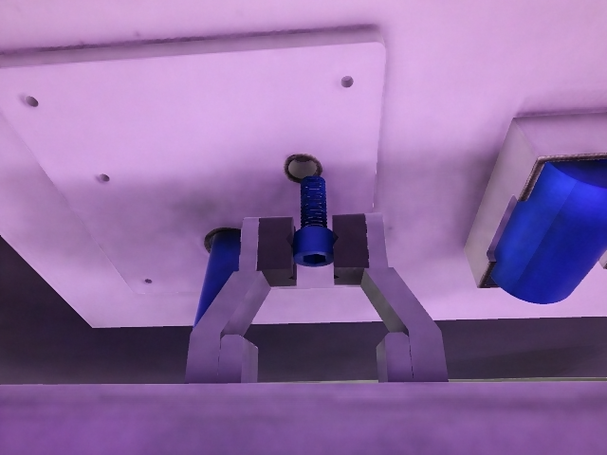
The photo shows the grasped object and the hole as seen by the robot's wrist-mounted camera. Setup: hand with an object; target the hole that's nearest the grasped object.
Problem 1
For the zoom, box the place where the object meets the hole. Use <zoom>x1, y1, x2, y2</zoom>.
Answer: <zoom>250, 150, 390, 290</zoom>
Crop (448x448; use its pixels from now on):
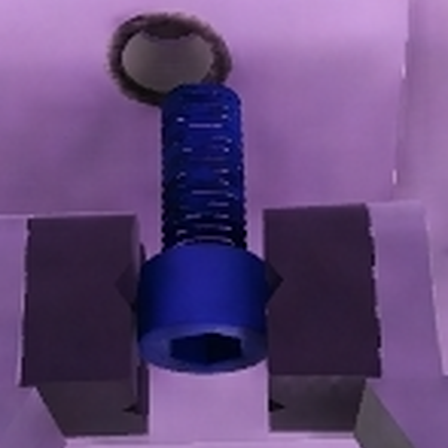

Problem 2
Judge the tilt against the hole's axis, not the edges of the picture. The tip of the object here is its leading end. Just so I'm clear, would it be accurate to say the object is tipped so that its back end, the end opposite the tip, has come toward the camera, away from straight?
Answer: No

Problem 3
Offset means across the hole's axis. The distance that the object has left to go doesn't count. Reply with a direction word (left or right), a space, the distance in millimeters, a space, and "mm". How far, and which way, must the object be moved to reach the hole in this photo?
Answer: left 3.5 mm

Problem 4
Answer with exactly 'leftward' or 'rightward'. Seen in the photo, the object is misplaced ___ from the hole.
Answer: rightward

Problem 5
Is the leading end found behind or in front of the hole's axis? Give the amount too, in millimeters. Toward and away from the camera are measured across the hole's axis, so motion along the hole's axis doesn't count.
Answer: behind, 2.3 mm

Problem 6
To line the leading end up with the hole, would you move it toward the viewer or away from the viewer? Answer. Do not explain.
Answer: toward
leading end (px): (201, 101)
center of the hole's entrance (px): (167, 61)
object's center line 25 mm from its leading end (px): (201, 321)
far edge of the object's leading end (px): (200, 125)
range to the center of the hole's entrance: 12.7 cm
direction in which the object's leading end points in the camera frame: [0.01, -0.87, 0.49]
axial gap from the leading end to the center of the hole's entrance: 3.6 mm
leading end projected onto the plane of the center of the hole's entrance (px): (200, 79)
